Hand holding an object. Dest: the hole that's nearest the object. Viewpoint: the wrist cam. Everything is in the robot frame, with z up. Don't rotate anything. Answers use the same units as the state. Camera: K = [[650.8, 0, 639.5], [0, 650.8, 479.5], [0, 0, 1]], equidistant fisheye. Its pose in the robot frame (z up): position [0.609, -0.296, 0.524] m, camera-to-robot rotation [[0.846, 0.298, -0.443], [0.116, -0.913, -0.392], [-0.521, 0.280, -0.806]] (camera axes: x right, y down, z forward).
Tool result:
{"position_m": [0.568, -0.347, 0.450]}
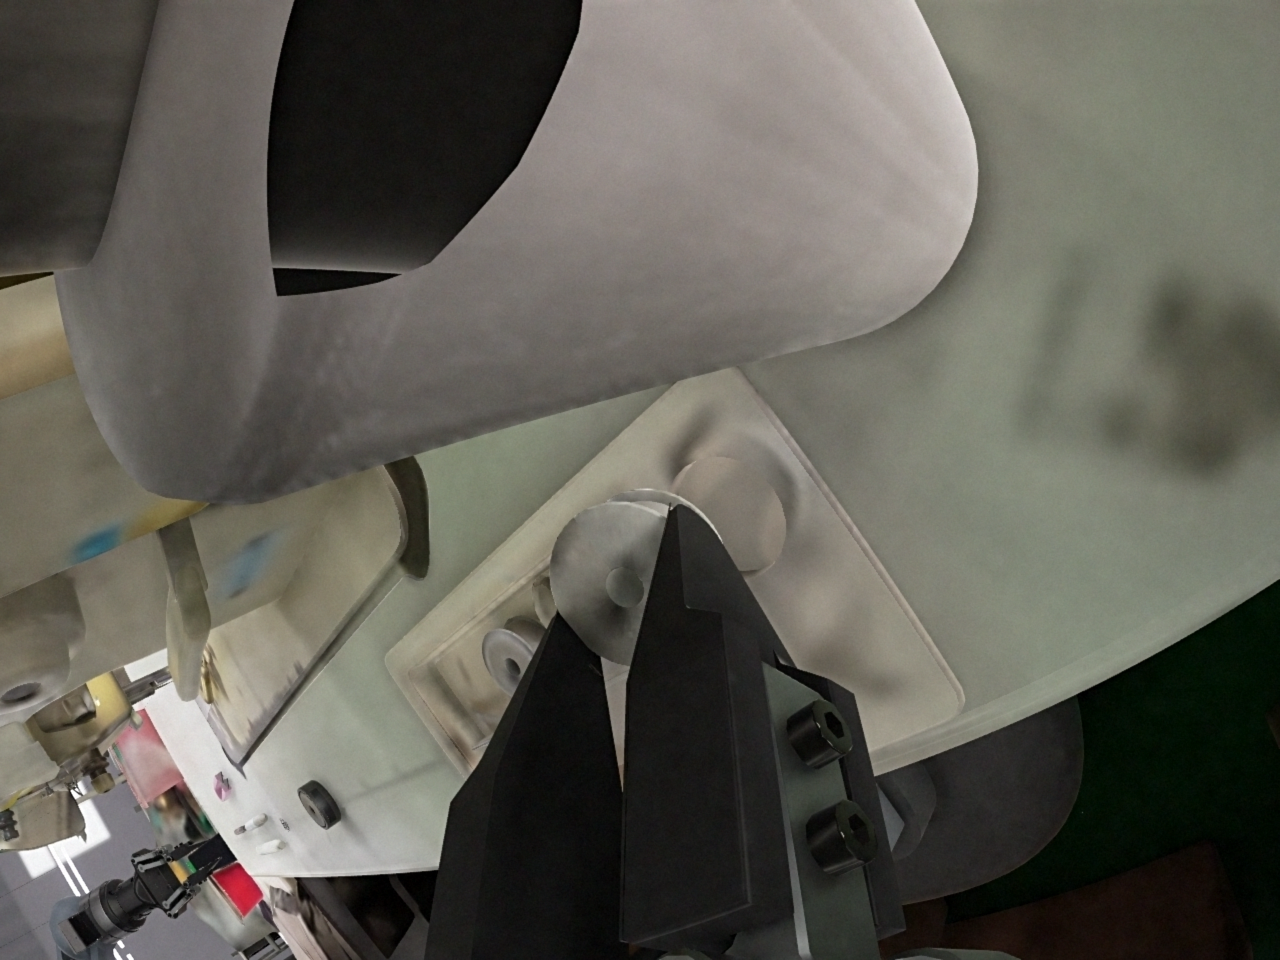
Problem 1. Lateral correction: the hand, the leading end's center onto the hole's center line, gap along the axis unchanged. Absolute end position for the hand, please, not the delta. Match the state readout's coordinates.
[0.566, -0.353, 0.450]
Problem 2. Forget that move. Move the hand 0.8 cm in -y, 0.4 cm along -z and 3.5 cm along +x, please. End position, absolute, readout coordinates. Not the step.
[0.603, -0.355, 0.446]
